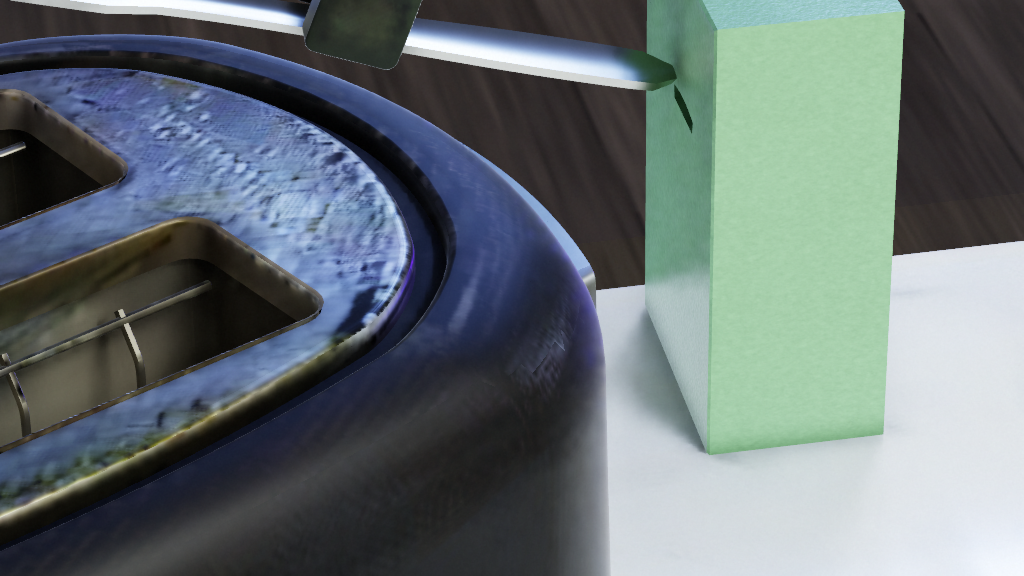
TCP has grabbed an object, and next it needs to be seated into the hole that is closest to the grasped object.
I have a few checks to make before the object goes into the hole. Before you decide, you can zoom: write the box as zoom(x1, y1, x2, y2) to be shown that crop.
zoom(440, 0, 800, 360)
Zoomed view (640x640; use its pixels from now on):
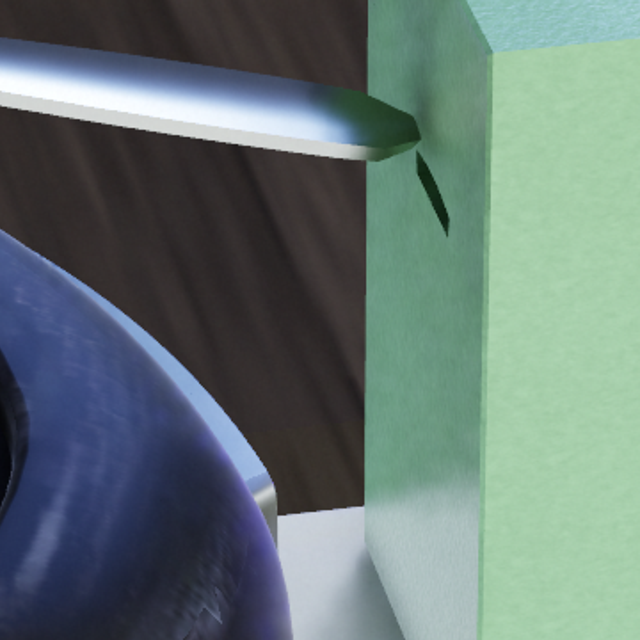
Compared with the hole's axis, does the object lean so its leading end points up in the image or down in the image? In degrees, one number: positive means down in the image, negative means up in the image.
+14
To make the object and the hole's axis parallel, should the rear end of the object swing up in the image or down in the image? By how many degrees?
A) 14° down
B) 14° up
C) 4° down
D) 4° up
A
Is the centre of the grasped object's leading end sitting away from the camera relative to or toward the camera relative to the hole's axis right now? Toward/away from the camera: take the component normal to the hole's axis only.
Away
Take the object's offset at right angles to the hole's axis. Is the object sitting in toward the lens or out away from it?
out
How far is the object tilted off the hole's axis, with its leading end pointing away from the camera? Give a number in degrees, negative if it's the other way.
+6
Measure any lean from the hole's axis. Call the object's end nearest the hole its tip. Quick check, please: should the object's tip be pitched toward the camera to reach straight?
Yes
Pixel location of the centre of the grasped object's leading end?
(415, 131)
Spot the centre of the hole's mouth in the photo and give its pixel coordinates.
(432, 190)
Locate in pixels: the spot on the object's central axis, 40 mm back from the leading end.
(116, 86)
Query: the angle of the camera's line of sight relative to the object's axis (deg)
73°
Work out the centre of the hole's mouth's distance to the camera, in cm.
80.9 cm
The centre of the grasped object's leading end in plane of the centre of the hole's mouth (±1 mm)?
Yes
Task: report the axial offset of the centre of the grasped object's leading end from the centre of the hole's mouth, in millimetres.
1.0 mm
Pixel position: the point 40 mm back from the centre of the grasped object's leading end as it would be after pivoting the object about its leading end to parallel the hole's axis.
(108, 162)
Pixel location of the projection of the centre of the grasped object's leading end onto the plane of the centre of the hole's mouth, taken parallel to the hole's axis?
(422, 130)
